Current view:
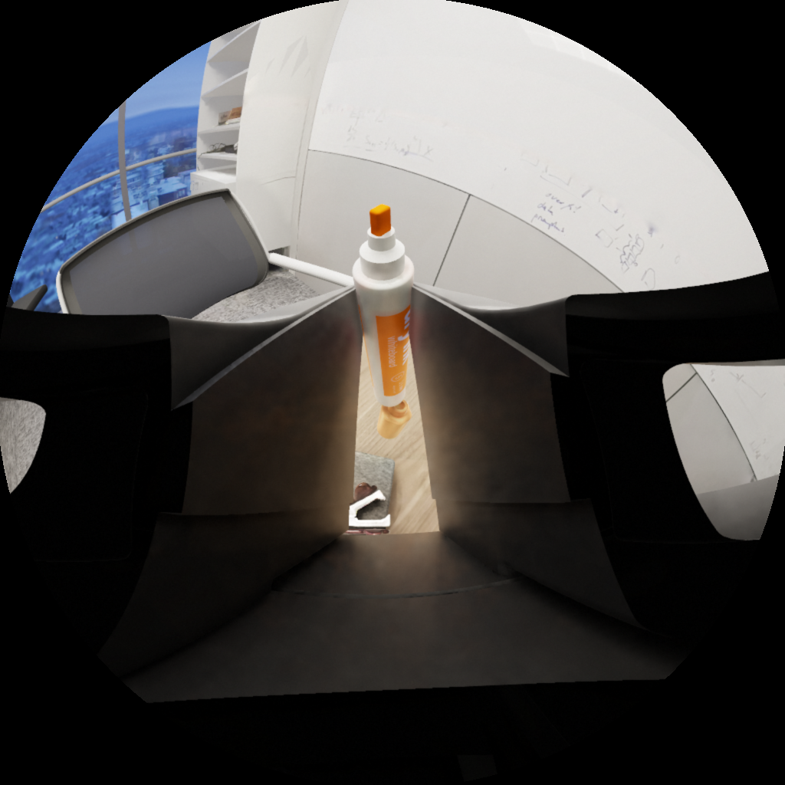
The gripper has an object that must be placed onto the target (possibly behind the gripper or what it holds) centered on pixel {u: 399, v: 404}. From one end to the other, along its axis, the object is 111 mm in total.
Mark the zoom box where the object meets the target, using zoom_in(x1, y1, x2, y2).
zoom_in(340, 330, 440, 430)
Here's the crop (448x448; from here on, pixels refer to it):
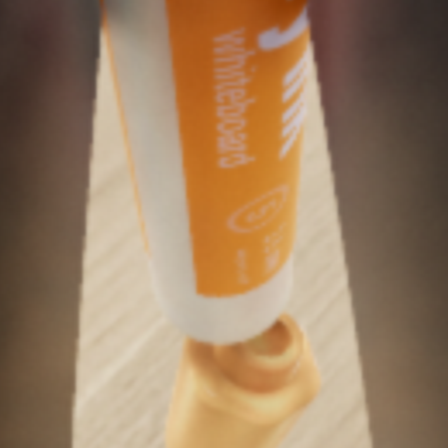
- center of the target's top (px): [266, 334]
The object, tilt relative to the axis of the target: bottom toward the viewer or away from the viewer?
away
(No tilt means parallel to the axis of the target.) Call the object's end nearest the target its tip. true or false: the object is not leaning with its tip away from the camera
false
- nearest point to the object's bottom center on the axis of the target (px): [279, 306]
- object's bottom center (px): [222, 280]
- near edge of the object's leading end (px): [199, 341]
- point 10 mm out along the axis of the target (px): [287, 289]
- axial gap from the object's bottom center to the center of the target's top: 6.4 mm
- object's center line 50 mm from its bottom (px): [211, 70]
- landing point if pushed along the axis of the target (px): [210, 309]
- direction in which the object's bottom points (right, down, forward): [0.01, 0.38, 0.92]
